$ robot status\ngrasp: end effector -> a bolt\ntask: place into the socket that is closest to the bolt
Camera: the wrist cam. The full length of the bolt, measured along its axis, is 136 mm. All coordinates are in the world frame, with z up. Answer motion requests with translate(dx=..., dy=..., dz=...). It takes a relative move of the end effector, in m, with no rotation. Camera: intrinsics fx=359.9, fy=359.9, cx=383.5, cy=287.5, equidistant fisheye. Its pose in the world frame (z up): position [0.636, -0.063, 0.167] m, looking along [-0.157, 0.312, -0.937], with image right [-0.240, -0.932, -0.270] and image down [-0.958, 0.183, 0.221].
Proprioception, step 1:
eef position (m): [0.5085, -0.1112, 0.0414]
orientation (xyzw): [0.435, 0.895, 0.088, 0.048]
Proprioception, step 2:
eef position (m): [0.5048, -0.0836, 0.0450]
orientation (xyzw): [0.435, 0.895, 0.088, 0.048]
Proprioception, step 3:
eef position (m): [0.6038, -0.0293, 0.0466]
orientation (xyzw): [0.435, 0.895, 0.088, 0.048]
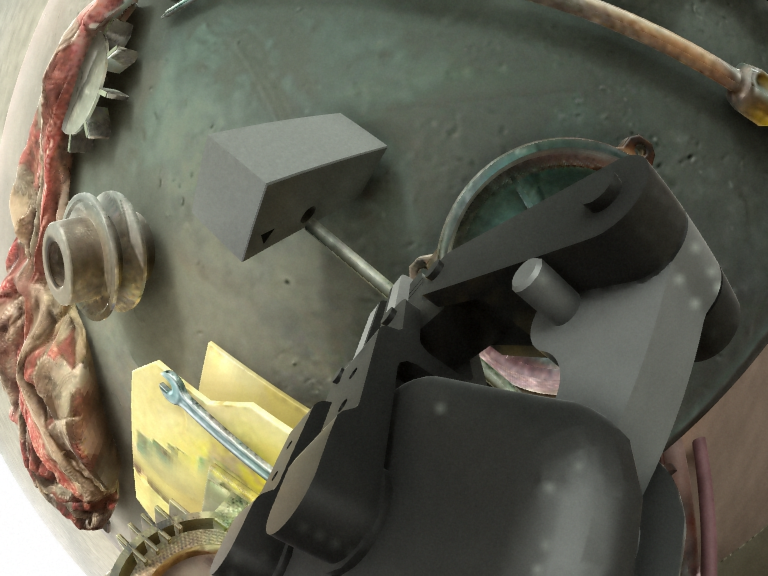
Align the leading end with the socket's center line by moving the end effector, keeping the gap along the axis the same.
translate(dx=0.0023, dy=-0.0029, dz=0.0032)
